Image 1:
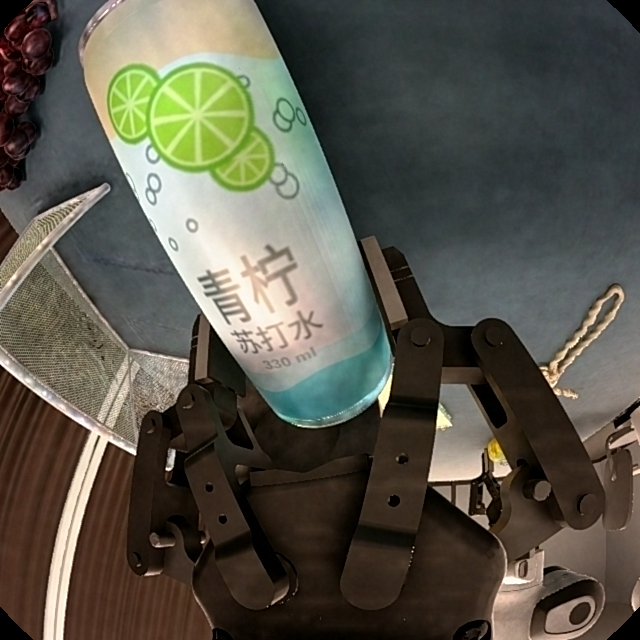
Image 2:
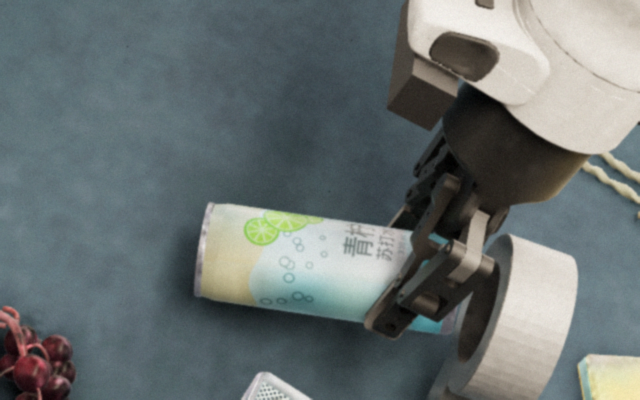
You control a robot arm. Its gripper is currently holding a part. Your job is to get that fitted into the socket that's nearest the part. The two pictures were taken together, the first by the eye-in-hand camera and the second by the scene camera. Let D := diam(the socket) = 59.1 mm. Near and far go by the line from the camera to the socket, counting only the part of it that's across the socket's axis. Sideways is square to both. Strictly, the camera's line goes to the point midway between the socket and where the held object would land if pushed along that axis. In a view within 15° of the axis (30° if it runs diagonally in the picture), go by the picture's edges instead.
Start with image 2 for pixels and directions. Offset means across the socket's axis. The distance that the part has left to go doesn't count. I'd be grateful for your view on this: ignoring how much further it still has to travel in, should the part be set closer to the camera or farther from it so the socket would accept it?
closer

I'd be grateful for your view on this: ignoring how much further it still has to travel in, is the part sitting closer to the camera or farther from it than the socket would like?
farther

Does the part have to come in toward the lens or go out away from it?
in

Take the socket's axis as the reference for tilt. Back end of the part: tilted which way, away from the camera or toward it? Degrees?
Away from the camera, 8°

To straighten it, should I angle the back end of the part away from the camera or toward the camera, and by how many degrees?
Toward the camera, 8 degrees

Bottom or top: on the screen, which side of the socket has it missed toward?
top

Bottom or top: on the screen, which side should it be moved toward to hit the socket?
bottom

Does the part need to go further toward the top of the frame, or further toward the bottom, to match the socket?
Further toward the bottom

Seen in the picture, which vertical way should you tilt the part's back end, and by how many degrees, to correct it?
Up, 11°

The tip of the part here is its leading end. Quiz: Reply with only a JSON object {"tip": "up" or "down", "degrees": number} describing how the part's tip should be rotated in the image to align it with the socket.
{"tip": "down", "degrees": 11}
